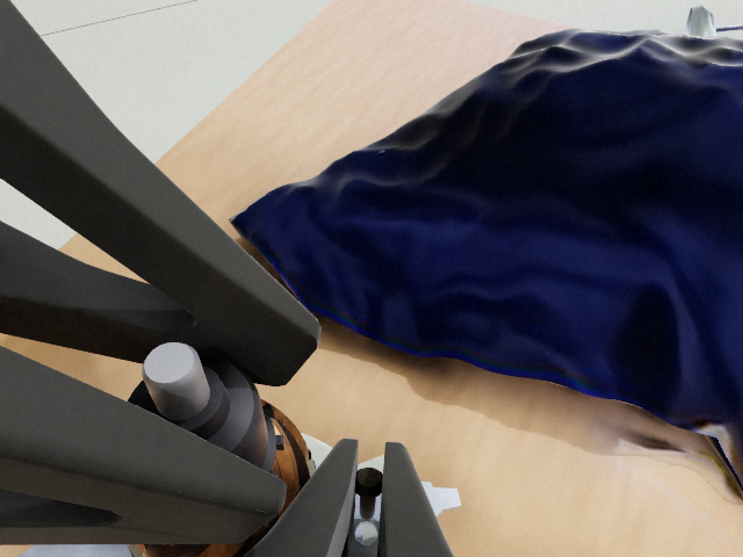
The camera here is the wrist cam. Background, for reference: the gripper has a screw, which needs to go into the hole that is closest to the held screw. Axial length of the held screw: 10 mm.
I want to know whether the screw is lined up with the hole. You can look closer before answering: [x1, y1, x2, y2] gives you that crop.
[300, 437, 420, 557]
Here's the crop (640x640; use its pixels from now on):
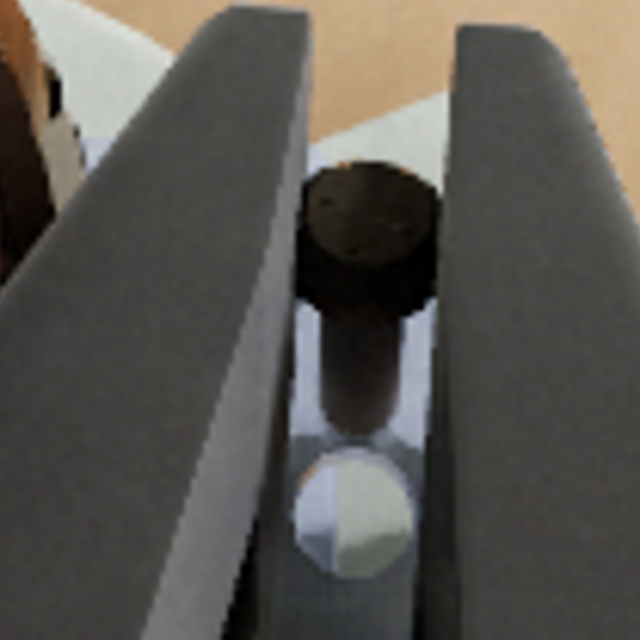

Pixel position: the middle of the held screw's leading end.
[358, 406]

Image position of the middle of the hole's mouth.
[353, 511]

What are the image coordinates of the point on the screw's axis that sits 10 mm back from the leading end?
[368, 209]

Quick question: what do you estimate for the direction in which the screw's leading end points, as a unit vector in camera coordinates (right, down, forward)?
[-0.04, 0.83, 0.56]

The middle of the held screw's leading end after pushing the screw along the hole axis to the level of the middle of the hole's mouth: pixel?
[354, 454]

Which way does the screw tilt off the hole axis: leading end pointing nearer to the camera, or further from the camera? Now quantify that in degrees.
15.8° nearer

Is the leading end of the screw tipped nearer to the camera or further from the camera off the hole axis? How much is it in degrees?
15.8° nearer

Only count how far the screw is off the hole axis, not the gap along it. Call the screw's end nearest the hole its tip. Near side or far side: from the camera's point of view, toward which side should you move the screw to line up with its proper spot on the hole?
Near side

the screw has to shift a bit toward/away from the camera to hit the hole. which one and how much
toward, 1.9 mm
